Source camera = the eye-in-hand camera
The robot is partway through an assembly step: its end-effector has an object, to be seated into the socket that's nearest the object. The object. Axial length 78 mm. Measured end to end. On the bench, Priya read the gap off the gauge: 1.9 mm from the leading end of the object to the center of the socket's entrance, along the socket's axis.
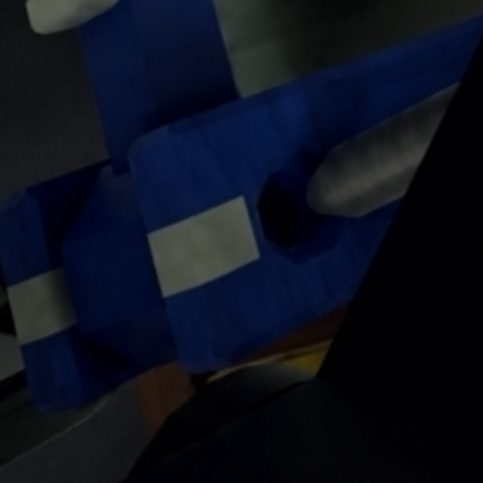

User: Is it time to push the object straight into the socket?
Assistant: Not yet. Swing the object's back end 5° toward the bottom of the picture and 7° to the near side, pivoting on its leading end. Then slide it straight in.
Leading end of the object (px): (317, 196)
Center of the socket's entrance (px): (301, 203)
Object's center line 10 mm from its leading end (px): (402, 153)
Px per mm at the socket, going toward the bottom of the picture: 12.3
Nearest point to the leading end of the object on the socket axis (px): (315, 198)
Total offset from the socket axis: 0.3 mm
